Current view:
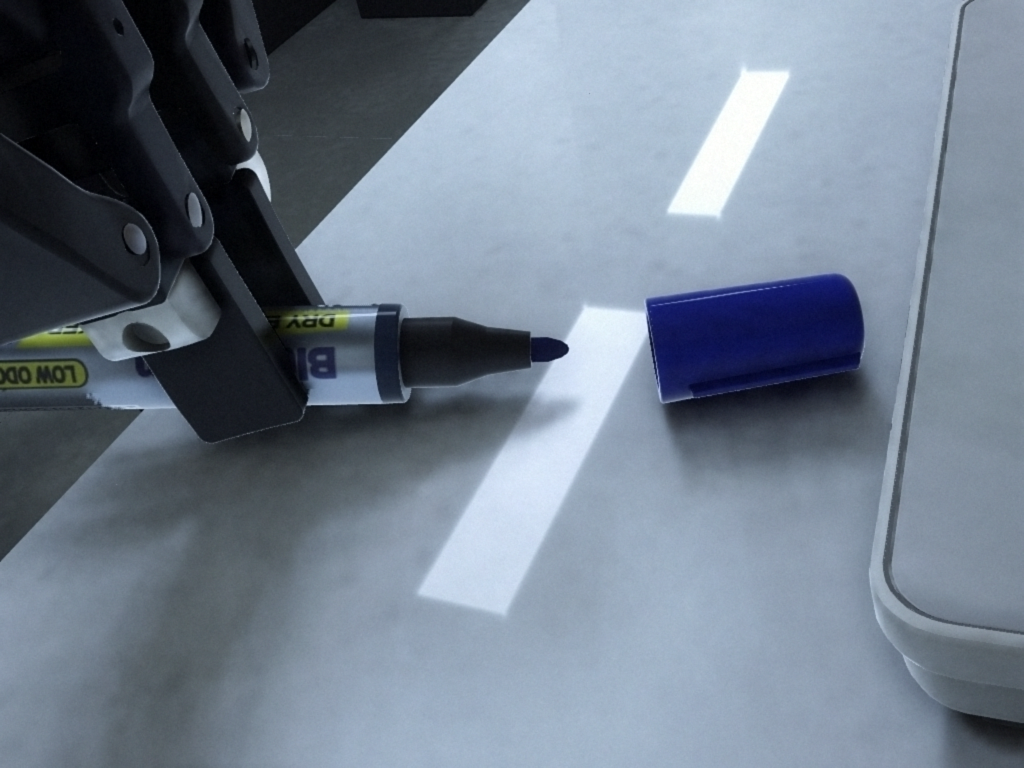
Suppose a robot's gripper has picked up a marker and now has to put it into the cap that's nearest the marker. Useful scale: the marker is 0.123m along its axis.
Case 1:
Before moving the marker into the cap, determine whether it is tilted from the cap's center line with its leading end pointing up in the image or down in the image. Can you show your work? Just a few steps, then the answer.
Leading end at (569, 348)
50 mm back along its center line: (300, 355)
If it were straight, that would be at (305, 392)
The difference has a component of 36.8 px up in the image
At about 5.35 px/mm, that's 36.8 / 5.35 = 6.9 mm
Its tail end leans asin(6.9 / 50) = 8° that way, so its leading end points down in the image
Final answer: Down
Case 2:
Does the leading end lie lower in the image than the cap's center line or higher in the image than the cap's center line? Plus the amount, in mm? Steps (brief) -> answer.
Leading end at (569, 348), cap at (652, 351)
Gap along the axis ≈ 14.6 mm
Pushed straight in, it lands at (648, 336)
Its miss has a component of 15.5 px up in the image
Scale that way ≈ 5.61 px/mm
Offset = 15.5 / 5.61 = 2.8 mm
Final answer: Higher, 2.8 mm
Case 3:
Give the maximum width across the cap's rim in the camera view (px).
78 px
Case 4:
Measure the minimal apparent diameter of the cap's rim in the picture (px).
3 px
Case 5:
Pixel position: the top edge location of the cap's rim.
(646, 312)
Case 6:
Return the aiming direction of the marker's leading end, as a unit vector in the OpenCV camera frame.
[1.00, -0.02, -0.07]
